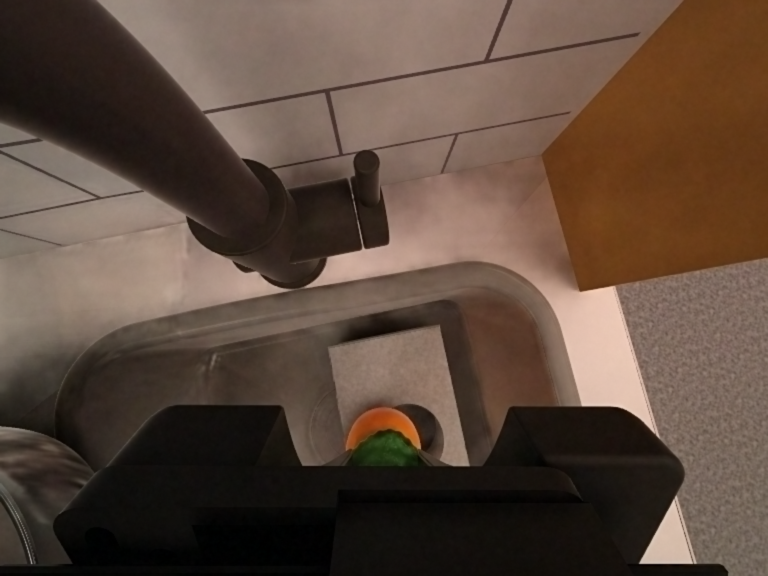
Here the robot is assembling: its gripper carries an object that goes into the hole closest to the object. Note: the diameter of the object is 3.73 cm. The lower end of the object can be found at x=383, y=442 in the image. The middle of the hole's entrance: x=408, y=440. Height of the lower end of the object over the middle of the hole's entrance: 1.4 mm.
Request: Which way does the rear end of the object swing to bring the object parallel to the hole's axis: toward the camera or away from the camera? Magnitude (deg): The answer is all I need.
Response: away, 3°
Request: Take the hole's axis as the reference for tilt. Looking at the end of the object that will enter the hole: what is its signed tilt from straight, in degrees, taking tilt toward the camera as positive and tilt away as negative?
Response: -3°
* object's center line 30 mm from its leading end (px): x=383, y=462
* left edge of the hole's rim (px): x=372, y=446
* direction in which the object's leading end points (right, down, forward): [0.00, 0.18, 0.98]
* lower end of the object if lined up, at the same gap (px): x=408, y=441
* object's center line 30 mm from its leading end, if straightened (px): x=384, y=466
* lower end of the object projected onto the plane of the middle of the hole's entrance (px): x=383, y=441
